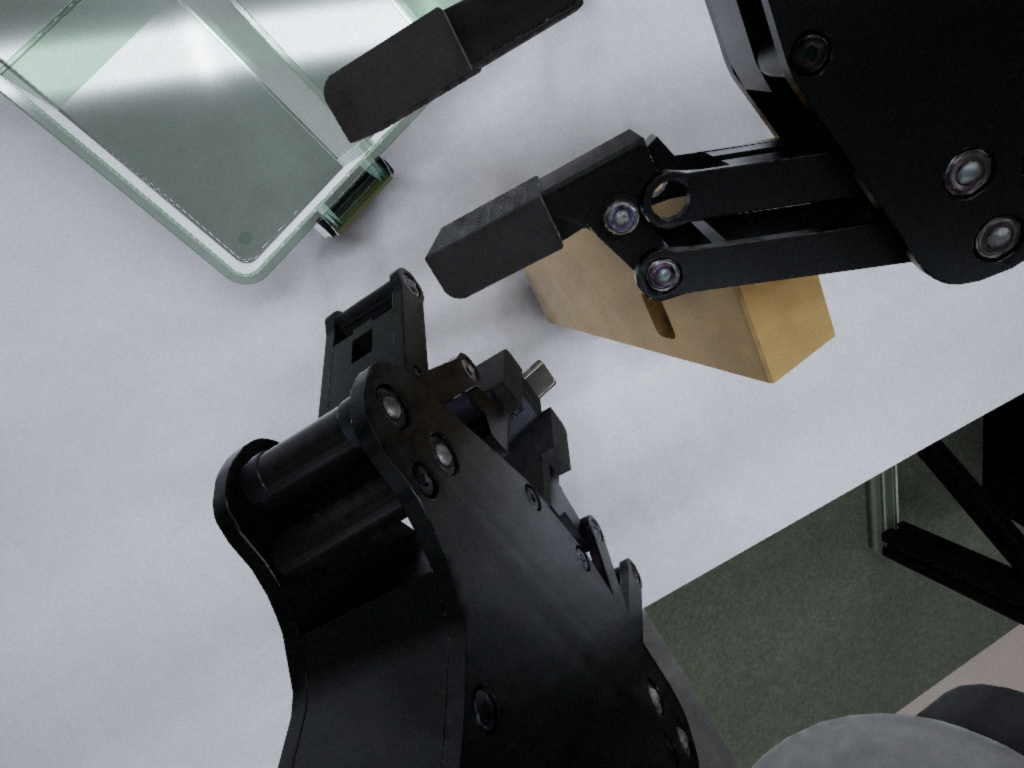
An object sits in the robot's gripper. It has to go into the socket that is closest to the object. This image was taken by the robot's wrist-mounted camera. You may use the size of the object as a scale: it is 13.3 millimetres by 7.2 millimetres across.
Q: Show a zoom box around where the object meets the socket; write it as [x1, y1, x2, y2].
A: [480, 200, 730, 450]
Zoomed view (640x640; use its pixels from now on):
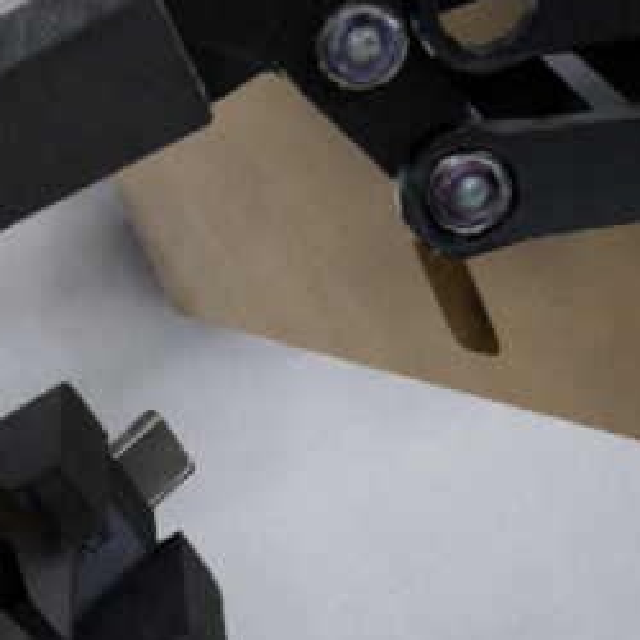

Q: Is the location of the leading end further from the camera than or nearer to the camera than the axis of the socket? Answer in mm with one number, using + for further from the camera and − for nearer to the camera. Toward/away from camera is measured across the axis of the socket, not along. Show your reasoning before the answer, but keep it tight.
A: Leading end at [173, 438], socket at [457, 295]
Gap along the axis ≈ 35.1 mm
Pushed straight in, it lands at [440, 253]
Its miss has a component of 11.2 px nearer to the camera
Scale that way ≈ 4.56 px/mm
Offset = 11.2 / 4.56 = 2.5 mm
Answer: -2.5

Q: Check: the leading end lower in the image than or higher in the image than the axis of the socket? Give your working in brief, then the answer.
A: Leading end at [173, 438], socket at [457, 295]
Gap along the axis ≈ 35.1 mm
Pushed straight in, it lands at [440, 253]
Its miss has a component of 44.3 px toward the top of the picture
Scale that way ≈ 9.58 px/mm
Offset = 44.3 / 9.58 = 4.6 mm
Answer: Higher

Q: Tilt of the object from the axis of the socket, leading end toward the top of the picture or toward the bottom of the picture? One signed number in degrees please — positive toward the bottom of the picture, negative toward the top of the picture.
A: -8
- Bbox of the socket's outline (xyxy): [408, 233, 506, 359]
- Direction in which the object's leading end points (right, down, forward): [0.72, -0.66, 0.21]
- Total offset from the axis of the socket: 5.2 mm
